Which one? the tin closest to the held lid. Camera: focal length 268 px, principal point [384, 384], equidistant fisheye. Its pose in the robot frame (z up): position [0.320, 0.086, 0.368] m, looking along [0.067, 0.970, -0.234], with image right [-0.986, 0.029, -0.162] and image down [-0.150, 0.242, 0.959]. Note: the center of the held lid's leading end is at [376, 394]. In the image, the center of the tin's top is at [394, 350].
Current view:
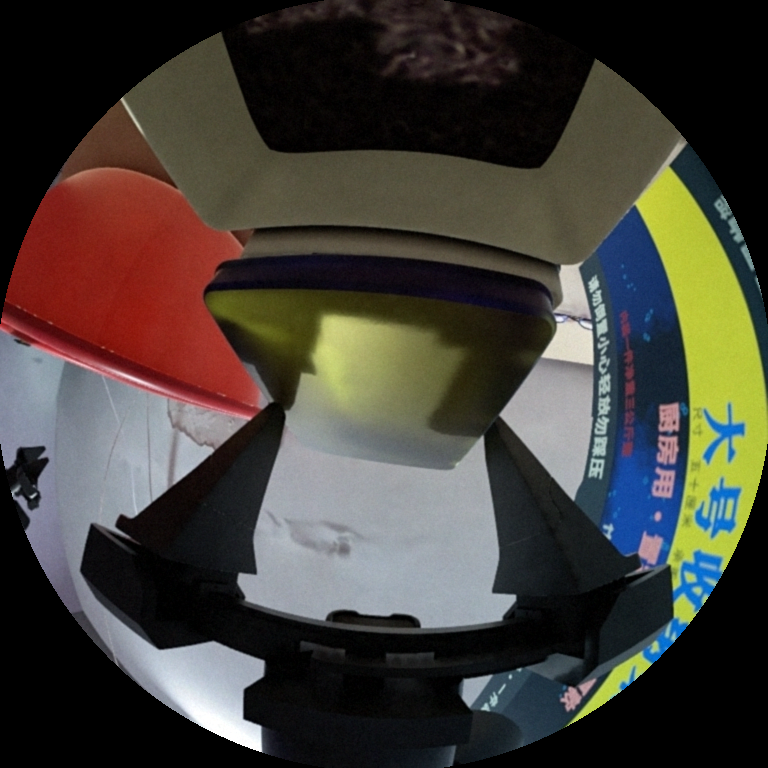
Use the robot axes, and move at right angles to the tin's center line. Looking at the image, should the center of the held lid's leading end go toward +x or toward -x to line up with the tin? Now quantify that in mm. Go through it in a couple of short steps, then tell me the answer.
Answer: Move to the right ≈ 4.4 mm, along [-1.00, 0.07, 0.00]
Move away from the viewer ≈ 1.0 mm, along [0.07, 1.00, 0.00]
x: 4.4 × -1.0 + 1.0 × 0.07 = -4.3 mm
So: -x, 4.3 mm
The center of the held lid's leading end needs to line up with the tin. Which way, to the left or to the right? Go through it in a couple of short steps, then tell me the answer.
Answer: Leading end at [376, 394], tin at [394, 350]
Gap along the axis ≈ 20.6 mm
Pushed straight on, it lands at [384, 348]
Its miss has a component of 10.3 px to the left
Scale that way ≈ 2.33 px/mm
Offset = 10.3 / 2.33 = 4.4 mm
So: right
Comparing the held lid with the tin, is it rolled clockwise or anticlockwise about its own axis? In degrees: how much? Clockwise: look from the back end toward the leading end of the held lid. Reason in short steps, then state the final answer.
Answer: Across its leading end, its midline runs from [273, 380] to [489, 408]
Matched to the tin, that would run from [272, 378] to [487, 410]
So it's rolled about 2° anticlockwise
So: anticlockwise, 2°
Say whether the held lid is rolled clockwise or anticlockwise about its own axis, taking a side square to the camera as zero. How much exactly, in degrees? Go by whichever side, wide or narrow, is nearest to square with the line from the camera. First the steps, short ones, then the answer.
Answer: Across its leading end, its midline runs from [273, 380] to [489, 408]
Square to the camera, that would run from [269, 372] to [483, 415]
So it's rolled about 8° anticlockwise
So: anticlockwise, 8°
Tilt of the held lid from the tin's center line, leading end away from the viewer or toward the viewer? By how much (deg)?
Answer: away, 19°
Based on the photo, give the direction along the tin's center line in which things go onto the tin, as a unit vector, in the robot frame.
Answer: [0.00, 0.00, -1.00]
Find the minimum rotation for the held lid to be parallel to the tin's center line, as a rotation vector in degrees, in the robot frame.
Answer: [-19, 0, 0]
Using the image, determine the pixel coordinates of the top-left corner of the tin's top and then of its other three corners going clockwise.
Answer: [230, 251], [573, 293], [461, 394], [327, 374]
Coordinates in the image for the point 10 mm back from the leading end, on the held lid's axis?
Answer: [372, 416]
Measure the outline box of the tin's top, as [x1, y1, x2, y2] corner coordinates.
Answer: [230, 251, 573, 394]
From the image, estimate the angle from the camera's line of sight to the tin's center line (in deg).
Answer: 69°
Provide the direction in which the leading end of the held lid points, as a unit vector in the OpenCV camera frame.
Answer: [0.16, -0.83, 0.53]
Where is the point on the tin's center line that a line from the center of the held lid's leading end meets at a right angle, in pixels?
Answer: [386, 396]
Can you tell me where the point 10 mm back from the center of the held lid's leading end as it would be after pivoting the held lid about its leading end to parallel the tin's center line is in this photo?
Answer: [372, 418]
